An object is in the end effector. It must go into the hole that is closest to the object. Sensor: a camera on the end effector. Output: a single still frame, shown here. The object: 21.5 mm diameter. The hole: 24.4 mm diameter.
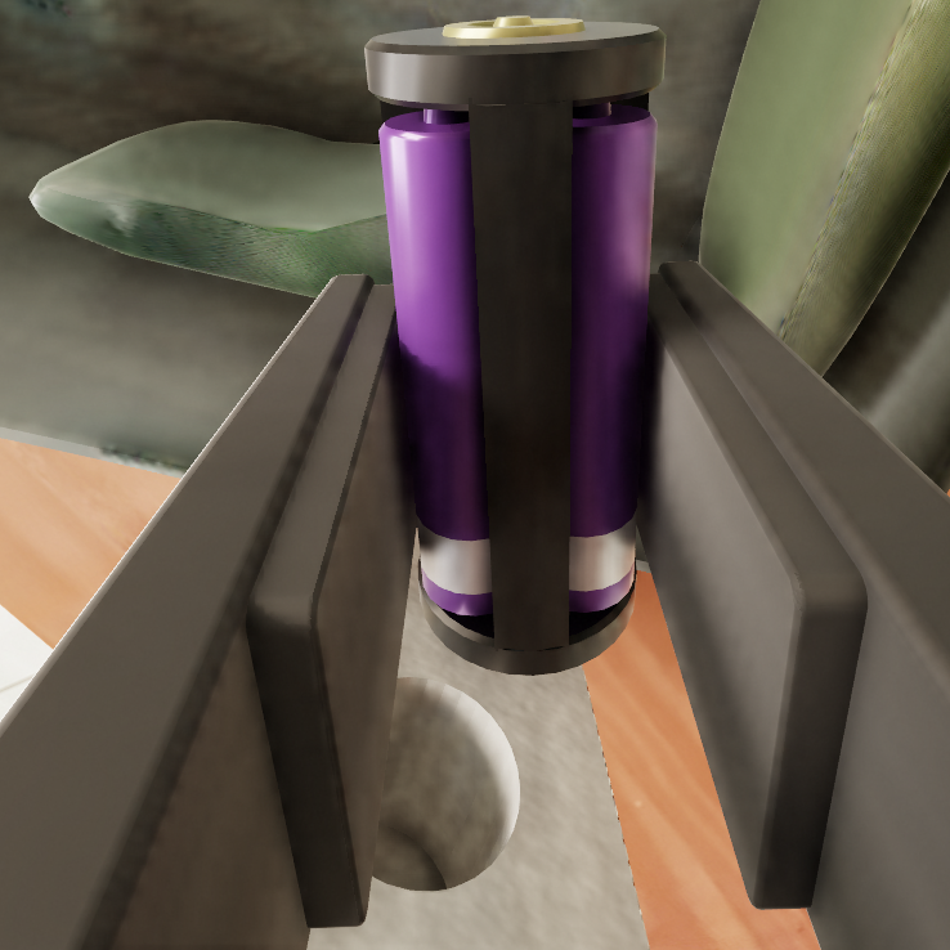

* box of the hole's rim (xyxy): [314, 676, 519, 891]
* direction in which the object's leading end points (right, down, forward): [0.04, 0.92, 0.40]
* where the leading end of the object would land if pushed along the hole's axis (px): [450, 780]
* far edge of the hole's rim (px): [453, 687]
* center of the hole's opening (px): [420, 770]
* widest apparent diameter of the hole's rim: 218 px
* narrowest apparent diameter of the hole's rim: 199 px

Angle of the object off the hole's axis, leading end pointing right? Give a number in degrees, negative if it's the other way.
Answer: 17

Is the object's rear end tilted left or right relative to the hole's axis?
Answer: left
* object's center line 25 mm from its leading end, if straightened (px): [608, 378]
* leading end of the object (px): [526, 585]
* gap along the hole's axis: 31.5 mm
